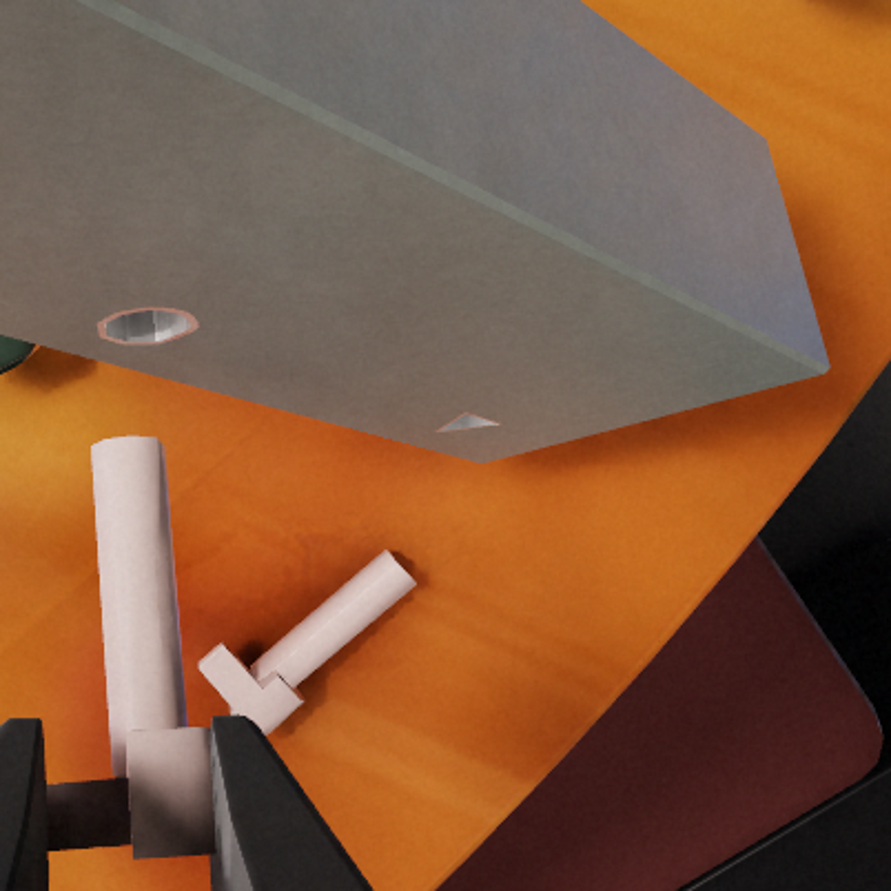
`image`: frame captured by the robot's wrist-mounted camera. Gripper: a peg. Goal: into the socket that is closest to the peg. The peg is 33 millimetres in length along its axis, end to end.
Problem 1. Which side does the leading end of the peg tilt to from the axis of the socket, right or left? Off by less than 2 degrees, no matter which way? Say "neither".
neither
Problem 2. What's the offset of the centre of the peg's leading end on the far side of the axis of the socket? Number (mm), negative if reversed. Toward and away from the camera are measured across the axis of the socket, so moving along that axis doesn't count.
-3.6
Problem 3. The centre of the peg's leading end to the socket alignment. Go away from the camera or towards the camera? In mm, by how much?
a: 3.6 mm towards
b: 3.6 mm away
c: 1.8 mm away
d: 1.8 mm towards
b
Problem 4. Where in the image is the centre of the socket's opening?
[146, 327]
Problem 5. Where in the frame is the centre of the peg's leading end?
[127, 446]
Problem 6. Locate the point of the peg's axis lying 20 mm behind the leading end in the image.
[144, 687]
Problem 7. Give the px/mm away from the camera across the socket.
3.9
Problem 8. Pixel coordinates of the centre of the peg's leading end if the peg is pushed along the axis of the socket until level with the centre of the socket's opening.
[119, 314]
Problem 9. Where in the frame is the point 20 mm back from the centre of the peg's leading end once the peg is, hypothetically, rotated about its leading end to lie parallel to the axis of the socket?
[141, 687]
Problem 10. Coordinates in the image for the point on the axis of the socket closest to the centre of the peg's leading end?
[155, 455]
